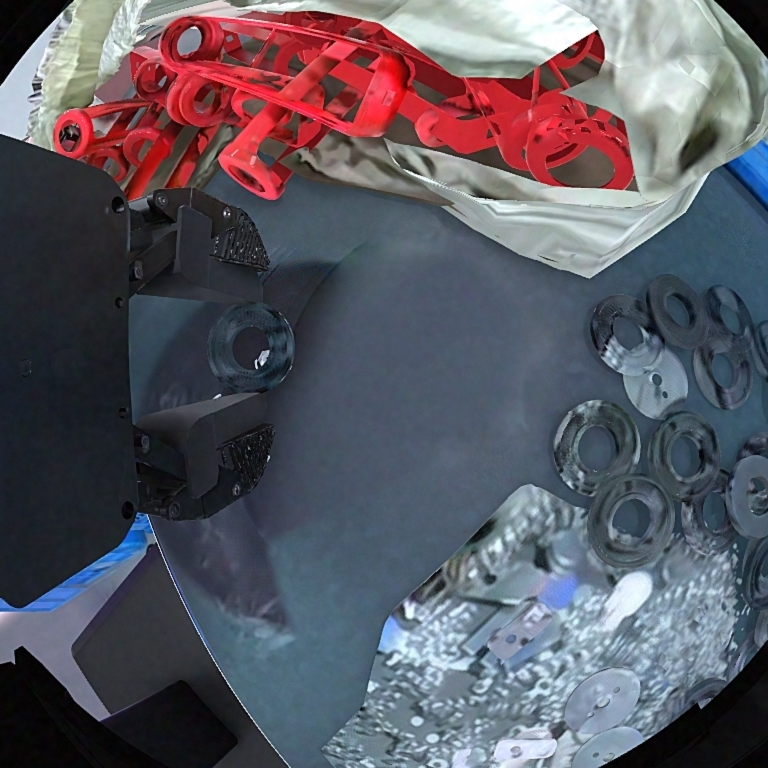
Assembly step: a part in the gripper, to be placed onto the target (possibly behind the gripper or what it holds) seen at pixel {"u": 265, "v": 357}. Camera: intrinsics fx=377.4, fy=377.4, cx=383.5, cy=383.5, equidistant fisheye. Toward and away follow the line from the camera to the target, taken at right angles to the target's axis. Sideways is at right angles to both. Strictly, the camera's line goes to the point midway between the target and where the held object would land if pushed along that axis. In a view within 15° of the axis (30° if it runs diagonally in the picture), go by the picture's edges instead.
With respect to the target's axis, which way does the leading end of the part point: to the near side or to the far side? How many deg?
far side, 19°
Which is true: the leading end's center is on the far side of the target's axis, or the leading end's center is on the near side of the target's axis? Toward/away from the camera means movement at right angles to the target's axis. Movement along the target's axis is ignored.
far side
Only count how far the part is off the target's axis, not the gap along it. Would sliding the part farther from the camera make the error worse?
Yes
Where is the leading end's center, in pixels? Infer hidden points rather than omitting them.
(252, 348)
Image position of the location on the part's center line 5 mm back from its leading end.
(248, 348)
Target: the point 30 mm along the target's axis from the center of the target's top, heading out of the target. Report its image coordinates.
(238, 336)
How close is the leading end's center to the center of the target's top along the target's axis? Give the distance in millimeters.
10.7 mm
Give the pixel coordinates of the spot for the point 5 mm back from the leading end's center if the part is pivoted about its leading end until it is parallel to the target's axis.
(247, 344)
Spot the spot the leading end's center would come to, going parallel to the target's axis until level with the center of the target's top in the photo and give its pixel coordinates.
(261, 355)
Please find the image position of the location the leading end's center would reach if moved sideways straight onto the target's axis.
(256, 350)
